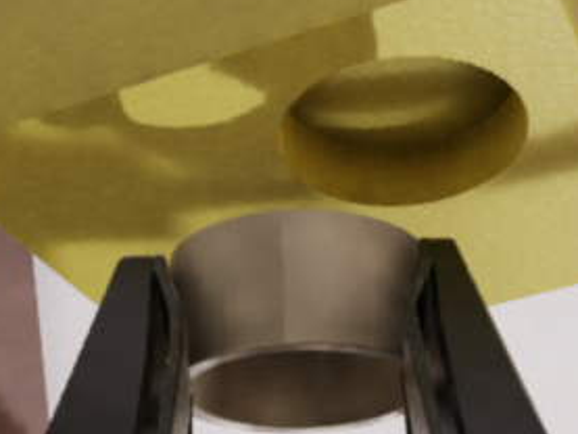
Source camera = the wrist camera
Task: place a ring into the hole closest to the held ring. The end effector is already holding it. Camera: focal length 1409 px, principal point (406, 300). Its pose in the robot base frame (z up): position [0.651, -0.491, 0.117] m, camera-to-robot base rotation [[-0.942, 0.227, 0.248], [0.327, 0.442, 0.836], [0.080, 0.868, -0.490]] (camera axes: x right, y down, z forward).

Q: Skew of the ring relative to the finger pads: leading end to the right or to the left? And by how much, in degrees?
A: Right, 0.1 deg
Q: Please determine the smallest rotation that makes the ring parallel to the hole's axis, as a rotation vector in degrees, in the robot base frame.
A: [6, -4, 0]
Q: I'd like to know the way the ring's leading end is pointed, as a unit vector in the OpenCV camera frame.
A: [-0.05, -0.92, 0.39]
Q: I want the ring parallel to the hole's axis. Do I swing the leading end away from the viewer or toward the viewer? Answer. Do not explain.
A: Away
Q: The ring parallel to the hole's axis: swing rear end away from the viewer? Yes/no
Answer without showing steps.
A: No
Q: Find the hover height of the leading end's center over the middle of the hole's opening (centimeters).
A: 1.5 cm
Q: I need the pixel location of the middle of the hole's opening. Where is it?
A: (403, 137)
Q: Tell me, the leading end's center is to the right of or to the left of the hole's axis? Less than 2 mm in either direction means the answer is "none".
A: Left
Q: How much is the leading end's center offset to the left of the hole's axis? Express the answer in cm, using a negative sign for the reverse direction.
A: 1.1
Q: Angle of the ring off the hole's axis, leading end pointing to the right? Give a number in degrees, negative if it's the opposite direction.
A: 1.6
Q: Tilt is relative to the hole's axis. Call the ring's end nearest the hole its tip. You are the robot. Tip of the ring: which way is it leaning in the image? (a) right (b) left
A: a
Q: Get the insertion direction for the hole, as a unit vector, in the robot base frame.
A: [0.00, 0.00, -1.00]
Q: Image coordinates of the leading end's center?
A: (299, 267)
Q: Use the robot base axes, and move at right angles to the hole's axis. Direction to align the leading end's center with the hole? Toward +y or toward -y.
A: +y
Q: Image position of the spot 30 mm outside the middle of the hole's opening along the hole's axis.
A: (428, 396)
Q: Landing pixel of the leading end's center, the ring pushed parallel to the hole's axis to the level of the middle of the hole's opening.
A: (293, 144)
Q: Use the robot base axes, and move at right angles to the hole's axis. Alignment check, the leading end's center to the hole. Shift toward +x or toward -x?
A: -x
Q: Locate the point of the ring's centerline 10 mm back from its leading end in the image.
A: (302, 362)
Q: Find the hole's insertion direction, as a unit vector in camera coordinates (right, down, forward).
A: [-0.08, -0.87, 0.49]
